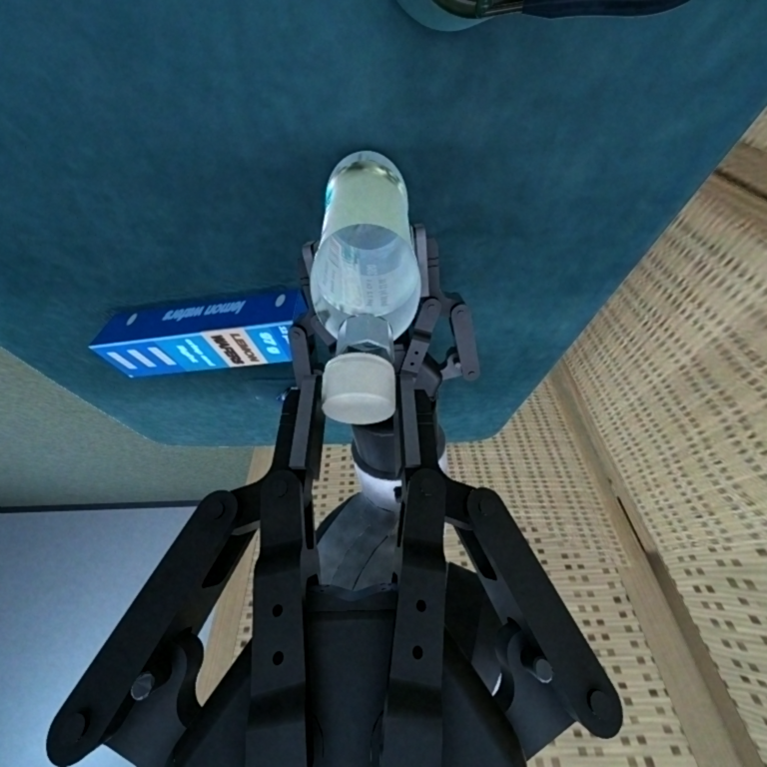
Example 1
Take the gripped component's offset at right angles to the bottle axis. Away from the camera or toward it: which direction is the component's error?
Away from the camera.

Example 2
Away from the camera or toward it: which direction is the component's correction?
Toward the camera.

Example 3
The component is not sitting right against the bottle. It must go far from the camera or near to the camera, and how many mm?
Near to the camera, by 3.6 mm.

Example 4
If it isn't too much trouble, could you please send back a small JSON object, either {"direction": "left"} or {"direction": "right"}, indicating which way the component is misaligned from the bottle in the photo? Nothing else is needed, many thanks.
{"direction": "left"}

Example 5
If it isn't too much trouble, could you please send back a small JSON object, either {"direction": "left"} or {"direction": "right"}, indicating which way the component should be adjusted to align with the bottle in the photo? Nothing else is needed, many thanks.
{"direction": "right"}

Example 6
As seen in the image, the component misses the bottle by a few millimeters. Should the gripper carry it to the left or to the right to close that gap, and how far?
To the right, 2.4 mm

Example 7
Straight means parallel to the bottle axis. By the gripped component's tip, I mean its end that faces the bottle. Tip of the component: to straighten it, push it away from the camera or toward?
Away

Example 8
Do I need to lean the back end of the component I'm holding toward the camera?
Yes.
